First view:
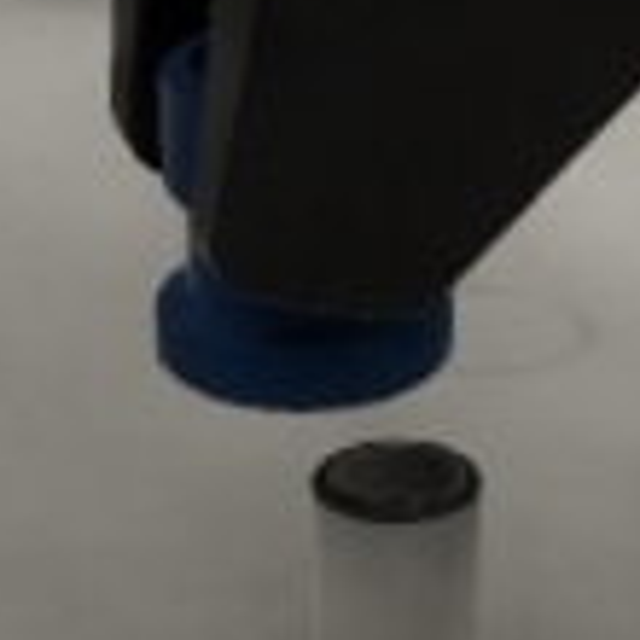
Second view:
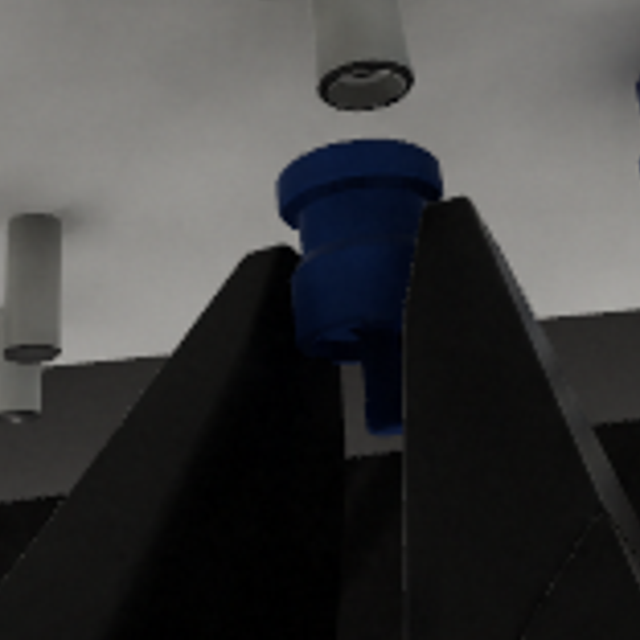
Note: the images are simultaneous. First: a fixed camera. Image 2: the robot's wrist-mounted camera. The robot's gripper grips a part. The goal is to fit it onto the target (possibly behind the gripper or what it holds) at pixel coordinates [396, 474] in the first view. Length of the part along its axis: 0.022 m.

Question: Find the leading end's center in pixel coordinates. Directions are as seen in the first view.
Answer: (305, 353)
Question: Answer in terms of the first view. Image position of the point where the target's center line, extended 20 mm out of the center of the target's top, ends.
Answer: (393, 86)
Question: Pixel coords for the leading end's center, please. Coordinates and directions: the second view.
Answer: (357, 172)
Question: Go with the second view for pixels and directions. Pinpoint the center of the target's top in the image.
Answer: (366, 90)
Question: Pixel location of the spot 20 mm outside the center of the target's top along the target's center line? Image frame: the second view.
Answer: (397, 315)
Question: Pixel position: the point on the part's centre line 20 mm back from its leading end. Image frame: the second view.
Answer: (386, 403)
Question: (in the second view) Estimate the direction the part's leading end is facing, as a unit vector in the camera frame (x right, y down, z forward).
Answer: [-0.10, -0.88, 0.46]
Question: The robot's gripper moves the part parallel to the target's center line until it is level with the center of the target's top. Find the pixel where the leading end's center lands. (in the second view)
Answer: (350, 116)
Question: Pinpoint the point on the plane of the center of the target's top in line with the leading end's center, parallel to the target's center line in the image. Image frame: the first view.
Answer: (307, 457)
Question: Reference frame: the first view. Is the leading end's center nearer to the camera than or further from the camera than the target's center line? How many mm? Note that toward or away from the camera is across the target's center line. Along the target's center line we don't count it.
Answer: further, 2.0 mm
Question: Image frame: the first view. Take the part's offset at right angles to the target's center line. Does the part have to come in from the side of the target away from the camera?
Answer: Yes
